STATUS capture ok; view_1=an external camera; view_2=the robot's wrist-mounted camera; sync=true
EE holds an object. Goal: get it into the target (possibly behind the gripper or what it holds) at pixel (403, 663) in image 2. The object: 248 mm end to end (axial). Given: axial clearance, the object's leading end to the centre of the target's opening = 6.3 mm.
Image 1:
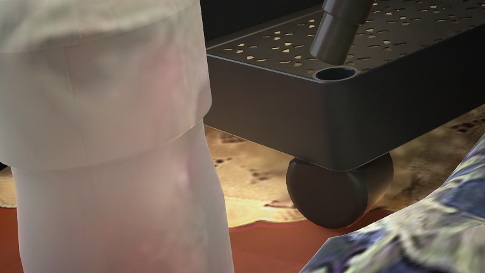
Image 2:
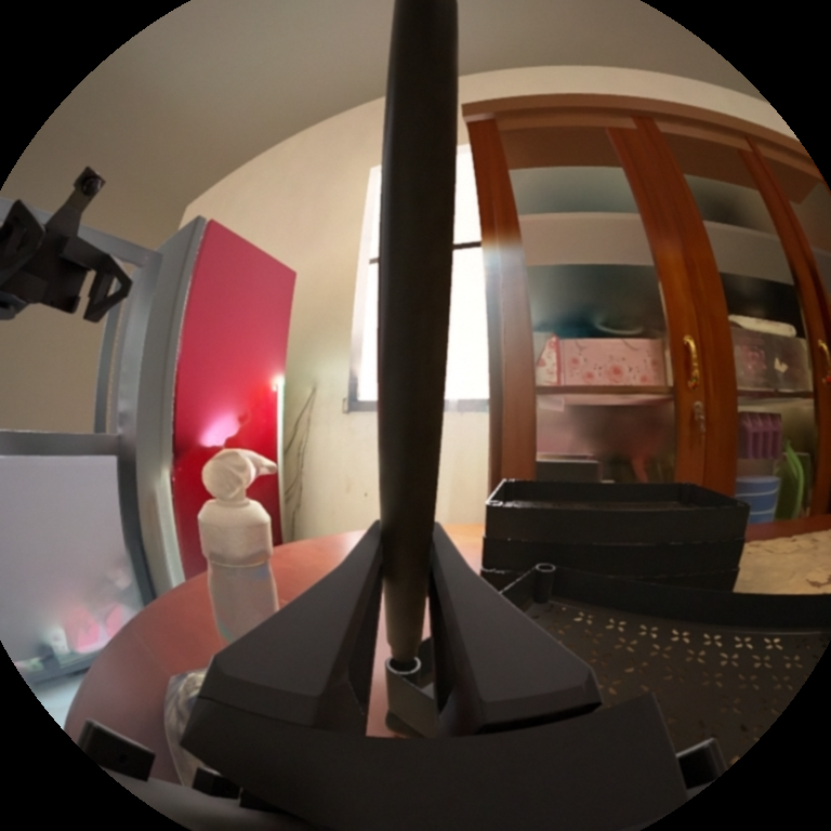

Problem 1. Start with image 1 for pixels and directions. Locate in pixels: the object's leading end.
(326, 58)

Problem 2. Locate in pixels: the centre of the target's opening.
(335, 73)

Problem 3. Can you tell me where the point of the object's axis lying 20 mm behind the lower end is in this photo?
(346, 7)

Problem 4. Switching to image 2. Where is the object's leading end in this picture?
(404, 651)

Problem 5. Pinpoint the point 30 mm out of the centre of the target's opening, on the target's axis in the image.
(404, 618)

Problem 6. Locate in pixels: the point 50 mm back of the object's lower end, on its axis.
(405, 601)

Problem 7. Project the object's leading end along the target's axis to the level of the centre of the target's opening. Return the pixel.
(403, 660)

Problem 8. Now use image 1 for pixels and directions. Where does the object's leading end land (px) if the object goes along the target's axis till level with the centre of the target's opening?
(328, 74)

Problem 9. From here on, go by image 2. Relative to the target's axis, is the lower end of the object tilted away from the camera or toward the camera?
Away

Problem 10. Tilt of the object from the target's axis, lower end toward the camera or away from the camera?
Away

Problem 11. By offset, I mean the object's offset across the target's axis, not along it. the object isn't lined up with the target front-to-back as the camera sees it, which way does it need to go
forward, toward the camera

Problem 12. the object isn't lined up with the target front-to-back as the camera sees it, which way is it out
back, away from the camera

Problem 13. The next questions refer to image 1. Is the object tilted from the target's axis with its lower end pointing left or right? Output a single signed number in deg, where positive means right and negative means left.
-26
